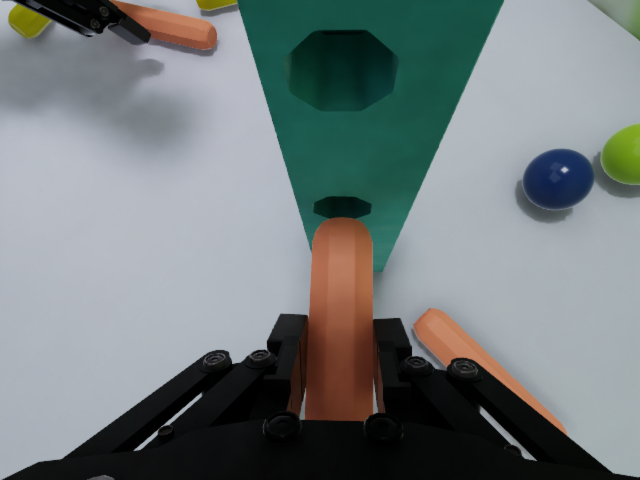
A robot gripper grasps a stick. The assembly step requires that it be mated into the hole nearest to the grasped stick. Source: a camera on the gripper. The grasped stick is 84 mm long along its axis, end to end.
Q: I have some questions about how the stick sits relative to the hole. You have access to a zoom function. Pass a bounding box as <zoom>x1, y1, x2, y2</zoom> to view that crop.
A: <zoom>180, 110, 550, 480</zoom>
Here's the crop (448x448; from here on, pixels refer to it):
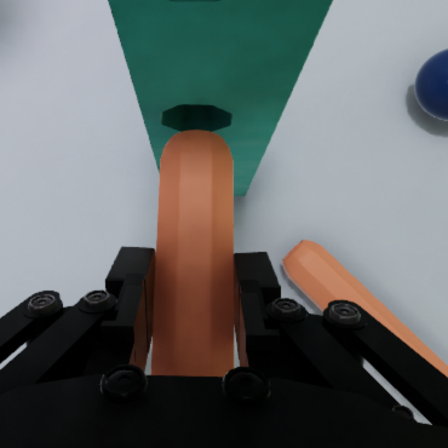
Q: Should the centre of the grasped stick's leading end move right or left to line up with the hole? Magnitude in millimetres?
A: Left, 0.4 mm
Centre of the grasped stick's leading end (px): [196, 138]
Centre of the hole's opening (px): [195, 119]
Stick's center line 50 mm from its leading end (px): [193, 337]
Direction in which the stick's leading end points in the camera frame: [0.04, -0.95, 0.30]
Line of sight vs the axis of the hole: 67.3°
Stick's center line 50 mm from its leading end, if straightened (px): [192, 338]
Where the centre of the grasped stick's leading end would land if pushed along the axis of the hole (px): [197, 115]
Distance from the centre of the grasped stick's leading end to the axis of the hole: 2.7 mm
